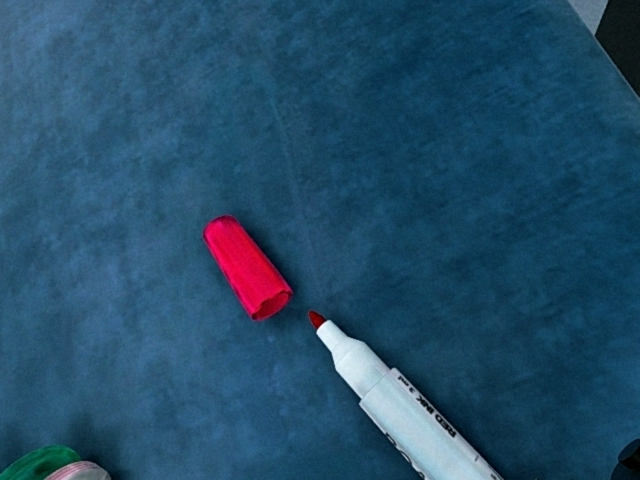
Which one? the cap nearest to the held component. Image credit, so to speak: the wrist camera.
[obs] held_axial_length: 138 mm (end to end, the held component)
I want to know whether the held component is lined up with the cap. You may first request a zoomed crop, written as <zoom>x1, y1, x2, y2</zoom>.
<zoom>210, 240, 360, 390</zoom>
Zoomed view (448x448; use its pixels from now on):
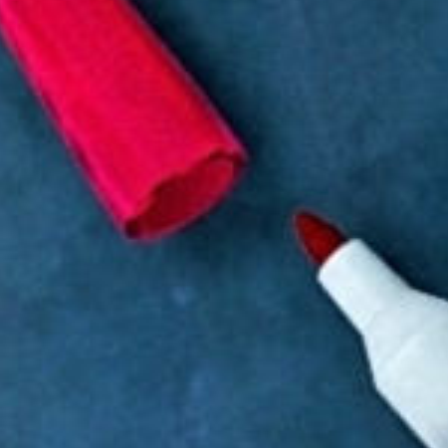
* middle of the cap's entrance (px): (187, 195)
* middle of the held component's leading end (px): (298, 215)
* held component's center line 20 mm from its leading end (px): (419, 346)
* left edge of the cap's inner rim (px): (141, 229)
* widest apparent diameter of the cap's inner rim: 112 px
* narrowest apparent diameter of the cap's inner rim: 38 px
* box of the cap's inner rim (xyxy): [139, 158, 233, 231]
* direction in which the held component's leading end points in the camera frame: [-0.65, -0.62, 0.43]

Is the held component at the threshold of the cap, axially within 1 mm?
no
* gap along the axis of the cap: 9.9 mm
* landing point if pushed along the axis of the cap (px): (250, 149)

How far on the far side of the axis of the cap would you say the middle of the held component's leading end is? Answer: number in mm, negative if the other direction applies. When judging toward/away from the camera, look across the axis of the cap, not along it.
-0.2

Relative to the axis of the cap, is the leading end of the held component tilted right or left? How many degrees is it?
left, 5.8 degrees

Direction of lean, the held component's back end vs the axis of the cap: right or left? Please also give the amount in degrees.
right, 5.8 degrees
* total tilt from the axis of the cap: 6.4 degrees
